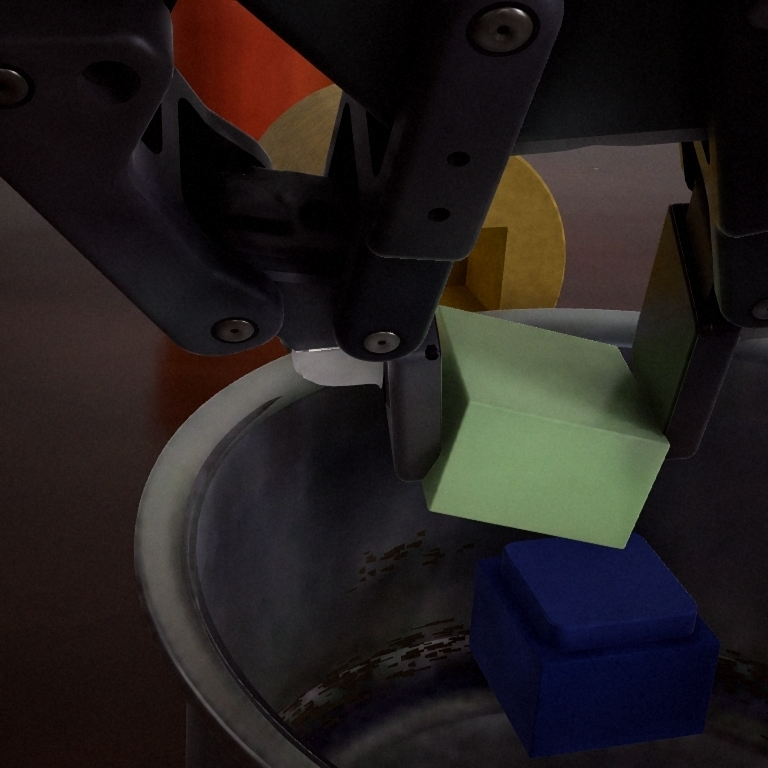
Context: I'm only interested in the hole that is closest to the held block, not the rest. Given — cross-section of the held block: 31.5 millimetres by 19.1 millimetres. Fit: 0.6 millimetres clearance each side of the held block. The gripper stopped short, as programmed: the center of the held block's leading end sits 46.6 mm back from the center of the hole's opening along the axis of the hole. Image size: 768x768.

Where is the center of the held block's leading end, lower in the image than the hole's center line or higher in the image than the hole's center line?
Higher
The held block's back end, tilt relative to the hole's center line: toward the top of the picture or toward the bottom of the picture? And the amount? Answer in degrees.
1° down
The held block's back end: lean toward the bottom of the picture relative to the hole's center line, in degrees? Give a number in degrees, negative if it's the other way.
+1
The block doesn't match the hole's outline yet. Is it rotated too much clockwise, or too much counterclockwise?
It's rotated too much clockwise.
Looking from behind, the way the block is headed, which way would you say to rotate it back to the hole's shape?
Counterclockwise.
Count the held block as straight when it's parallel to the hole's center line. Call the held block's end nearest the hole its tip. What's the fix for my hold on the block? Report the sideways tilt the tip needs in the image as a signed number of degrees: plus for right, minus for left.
-11°
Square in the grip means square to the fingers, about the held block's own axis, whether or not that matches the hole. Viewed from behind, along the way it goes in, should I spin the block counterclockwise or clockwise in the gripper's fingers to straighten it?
counterclockwise
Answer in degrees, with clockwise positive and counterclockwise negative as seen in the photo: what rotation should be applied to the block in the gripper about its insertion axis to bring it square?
-20°
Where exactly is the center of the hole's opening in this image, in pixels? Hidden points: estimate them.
(423, 280)
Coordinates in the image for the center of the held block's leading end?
(509, 375)
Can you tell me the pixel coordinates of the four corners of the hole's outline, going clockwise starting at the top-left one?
(344, 234), (508, 226), (498, 322), (339, 333)
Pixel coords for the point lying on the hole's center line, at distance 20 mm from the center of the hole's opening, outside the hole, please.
(458, 322)
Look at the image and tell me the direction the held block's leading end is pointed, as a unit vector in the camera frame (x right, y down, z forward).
[-0.11, -0.48, 0.87]
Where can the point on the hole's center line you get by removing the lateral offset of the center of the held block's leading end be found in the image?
(513, 388)
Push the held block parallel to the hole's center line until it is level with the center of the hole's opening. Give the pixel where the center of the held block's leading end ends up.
(420, 268)
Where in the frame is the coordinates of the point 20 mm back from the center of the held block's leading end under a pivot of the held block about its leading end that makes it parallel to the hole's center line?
(557, 432)
